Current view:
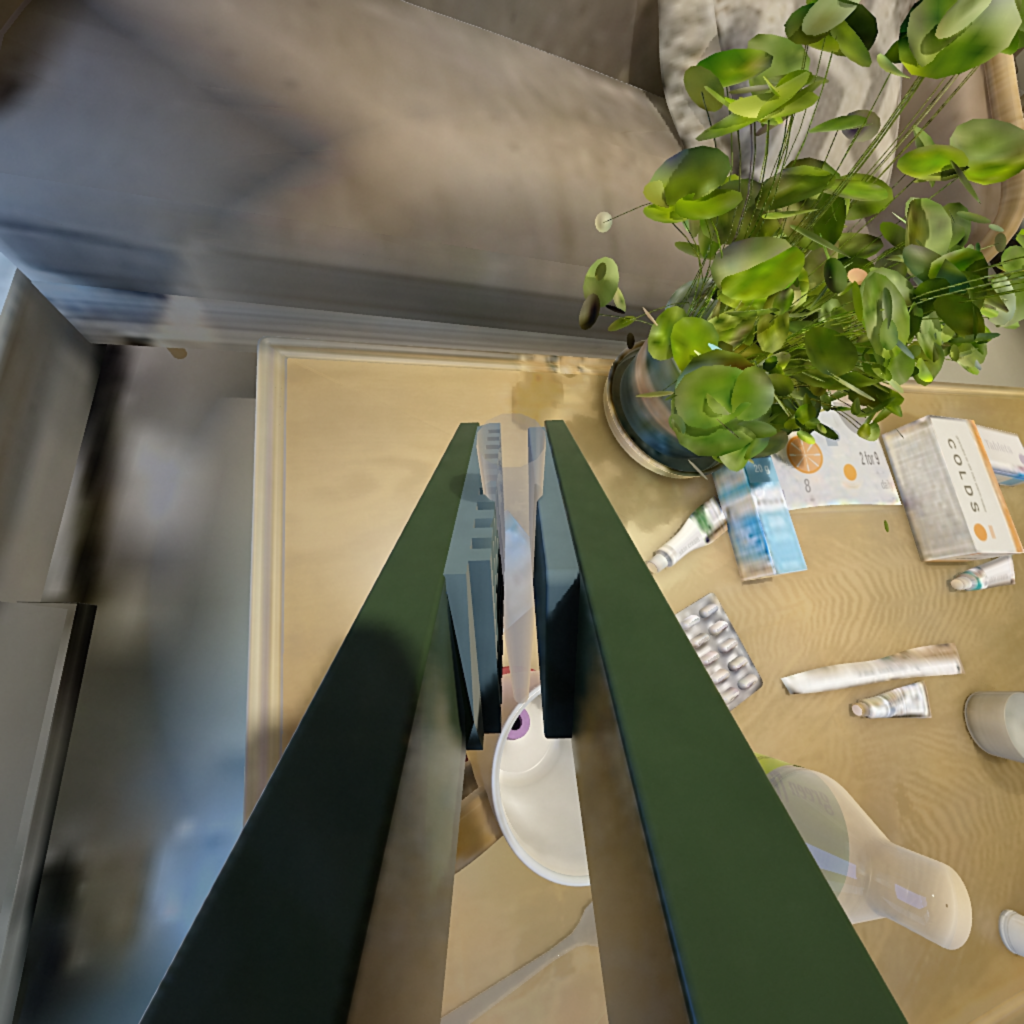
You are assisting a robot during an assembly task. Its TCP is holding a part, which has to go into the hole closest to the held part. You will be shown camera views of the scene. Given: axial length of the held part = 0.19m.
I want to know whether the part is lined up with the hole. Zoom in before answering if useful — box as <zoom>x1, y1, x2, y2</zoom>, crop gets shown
<zoom>460, 640, 560, 740</zoom>
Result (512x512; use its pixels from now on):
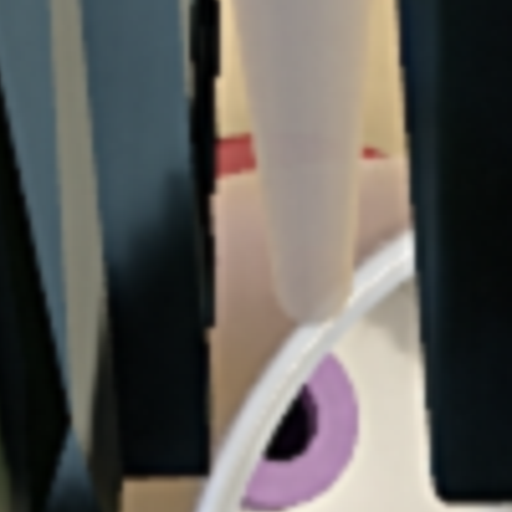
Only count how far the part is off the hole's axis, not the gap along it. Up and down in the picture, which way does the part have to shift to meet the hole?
Down
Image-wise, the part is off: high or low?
High
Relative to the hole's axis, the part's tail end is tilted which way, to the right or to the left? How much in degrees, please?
left, 4°
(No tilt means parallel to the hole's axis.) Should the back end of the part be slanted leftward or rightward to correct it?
It should be slanted rightward.
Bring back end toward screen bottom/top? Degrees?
Toward screen bottom, 2°
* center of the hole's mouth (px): [279, 417]
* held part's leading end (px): [313, 284]
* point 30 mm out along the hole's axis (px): [293, 402]
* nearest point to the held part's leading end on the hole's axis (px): [322, 370]
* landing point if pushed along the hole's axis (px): [273, 352]
